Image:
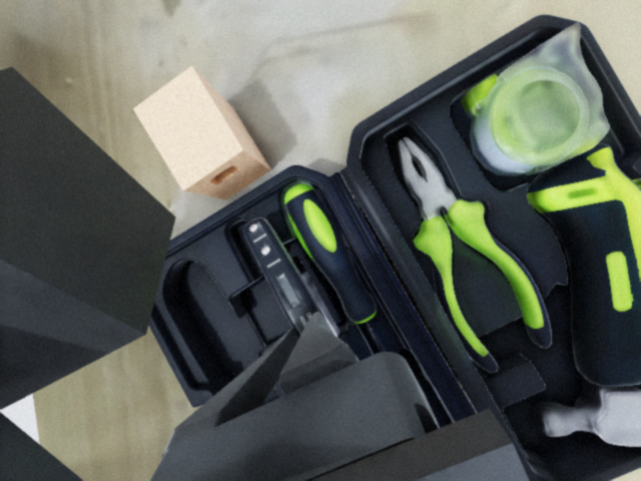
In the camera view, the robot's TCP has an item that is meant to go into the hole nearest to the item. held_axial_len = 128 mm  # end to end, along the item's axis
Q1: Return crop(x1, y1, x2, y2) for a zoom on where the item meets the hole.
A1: crop(110, 110, 340, 340)
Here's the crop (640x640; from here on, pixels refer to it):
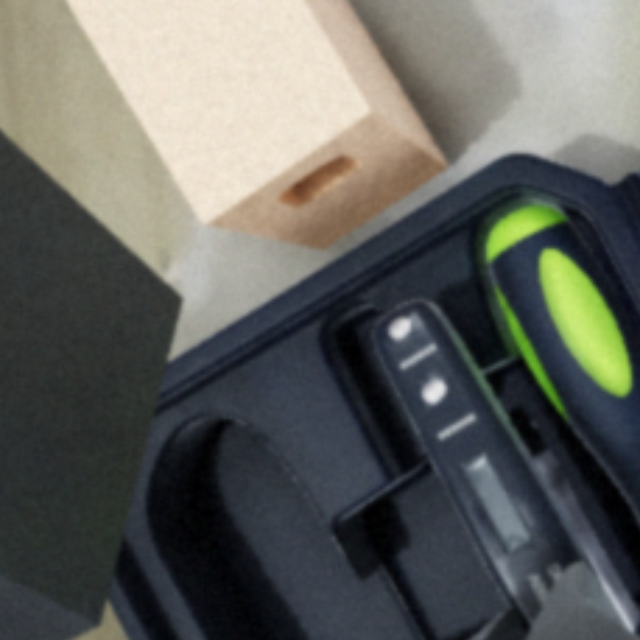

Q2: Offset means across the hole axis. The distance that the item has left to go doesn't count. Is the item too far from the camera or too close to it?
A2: Too close to the camera, by 3.7 mm.

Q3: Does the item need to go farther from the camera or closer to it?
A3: Farther from the camera, by 3.7 mm.

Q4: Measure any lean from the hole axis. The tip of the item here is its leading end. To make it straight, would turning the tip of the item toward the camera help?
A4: Yes

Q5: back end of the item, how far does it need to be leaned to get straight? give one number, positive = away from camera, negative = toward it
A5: +8°

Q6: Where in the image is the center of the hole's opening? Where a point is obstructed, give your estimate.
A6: [319, 181]

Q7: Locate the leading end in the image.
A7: [399, 310]

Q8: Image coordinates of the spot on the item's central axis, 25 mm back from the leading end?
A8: [456, 414]

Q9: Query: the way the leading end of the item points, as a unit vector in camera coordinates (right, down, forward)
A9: [-0.50, -0.85, 0.16]

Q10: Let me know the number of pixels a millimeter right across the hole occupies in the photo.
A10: 4.8

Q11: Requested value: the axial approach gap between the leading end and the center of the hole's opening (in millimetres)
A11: 32.9

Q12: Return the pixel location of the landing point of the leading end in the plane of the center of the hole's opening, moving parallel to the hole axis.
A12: [316, 175]

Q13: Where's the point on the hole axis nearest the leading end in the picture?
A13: [400, 313]

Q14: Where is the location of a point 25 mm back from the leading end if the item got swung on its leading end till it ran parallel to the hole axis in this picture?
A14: [461, 413]

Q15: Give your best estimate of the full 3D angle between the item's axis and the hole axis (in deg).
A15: 8
